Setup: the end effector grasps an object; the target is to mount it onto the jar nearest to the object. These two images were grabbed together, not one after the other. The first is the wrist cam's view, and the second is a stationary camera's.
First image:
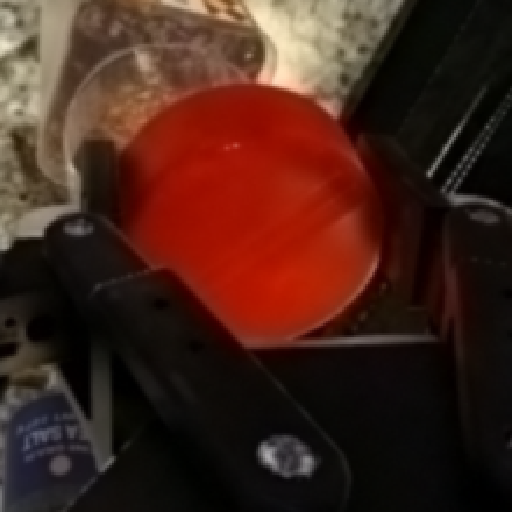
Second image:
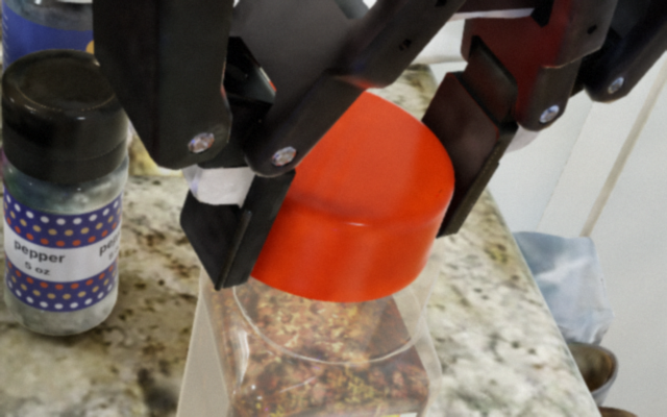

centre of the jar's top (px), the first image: [175, 180]
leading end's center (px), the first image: [233, 193]
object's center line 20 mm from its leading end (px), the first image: [250, 249]
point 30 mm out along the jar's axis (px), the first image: [200, 264]
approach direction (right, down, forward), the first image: [-0.13, -0.48, 0.87]
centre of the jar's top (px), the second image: [347, 227]
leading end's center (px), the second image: [315, 216]
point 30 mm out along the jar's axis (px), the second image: [374, 131]
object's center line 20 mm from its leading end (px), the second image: [336, 149]
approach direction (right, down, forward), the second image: [-0.20, 0.75, 0.63]
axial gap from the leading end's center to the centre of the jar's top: 8.2 mm
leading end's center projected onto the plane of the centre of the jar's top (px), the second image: [308, 241]
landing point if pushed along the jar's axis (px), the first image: [225, 173]
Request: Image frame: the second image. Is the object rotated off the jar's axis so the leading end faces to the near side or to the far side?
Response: near side
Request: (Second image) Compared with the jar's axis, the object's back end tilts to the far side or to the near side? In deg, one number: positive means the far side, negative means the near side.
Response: 2
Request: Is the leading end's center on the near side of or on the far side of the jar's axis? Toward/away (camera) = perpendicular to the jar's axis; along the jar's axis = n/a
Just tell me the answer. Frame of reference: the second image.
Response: near side
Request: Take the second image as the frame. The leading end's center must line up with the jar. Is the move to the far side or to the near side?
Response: far side
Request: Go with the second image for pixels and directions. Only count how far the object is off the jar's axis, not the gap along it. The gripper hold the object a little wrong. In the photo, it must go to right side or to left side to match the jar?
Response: Right side
